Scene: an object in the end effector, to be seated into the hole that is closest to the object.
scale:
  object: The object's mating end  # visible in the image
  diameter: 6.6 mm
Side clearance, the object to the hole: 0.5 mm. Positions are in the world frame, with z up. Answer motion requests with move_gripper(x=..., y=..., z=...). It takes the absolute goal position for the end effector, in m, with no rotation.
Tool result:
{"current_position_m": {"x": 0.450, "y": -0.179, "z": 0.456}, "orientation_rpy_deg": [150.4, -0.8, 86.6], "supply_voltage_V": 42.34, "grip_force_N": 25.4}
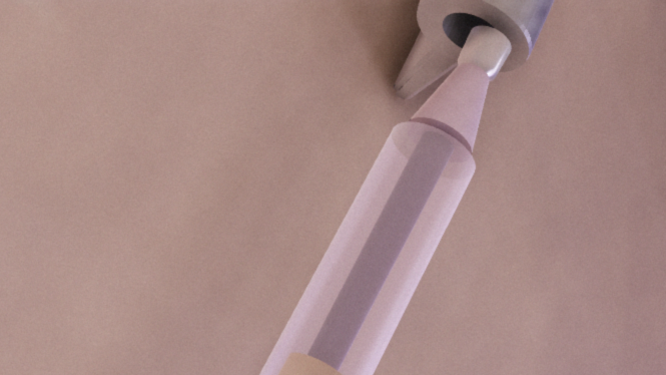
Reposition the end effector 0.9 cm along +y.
move_gripper(x=0.450, y=-0.170, z=0.456)

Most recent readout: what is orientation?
[150.4, -0.8, 86.6]
